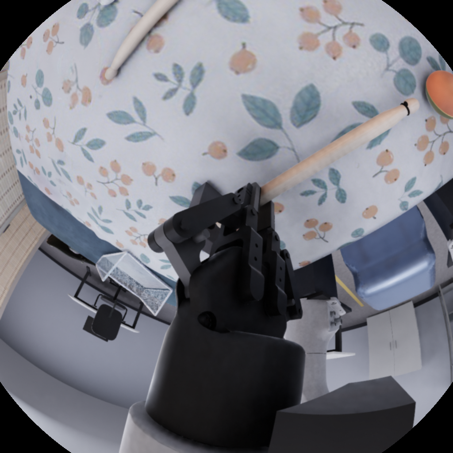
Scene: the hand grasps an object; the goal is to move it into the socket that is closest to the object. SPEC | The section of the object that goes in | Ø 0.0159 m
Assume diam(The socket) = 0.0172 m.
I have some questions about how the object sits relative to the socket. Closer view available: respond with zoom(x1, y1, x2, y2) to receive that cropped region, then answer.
zoom(160, 170, 260, 270)
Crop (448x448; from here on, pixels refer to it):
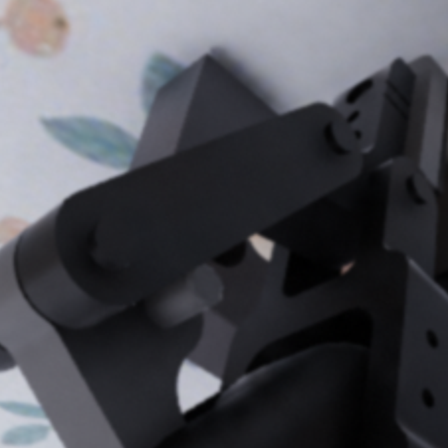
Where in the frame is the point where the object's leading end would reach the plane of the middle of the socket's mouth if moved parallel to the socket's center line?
[221, 260]
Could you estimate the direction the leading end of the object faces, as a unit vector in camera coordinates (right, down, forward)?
[-0.74, 0.45, 0.49]
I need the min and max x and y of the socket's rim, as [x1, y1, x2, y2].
[193, 201, 246, 267]
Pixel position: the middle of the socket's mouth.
[220, 233]
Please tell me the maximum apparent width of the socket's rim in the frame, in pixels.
71 px
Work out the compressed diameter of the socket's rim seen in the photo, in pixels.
45 px
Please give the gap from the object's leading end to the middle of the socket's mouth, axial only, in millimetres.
13.2 mm
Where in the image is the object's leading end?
[260, 240]
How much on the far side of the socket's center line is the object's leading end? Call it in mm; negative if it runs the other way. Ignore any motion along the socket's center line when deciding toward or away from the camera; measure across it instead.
-4.3
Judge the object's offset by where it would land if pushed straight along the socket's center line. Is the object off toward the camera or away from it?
toward
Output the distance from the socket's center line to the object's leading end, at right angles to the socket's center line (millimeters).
7.2 mm
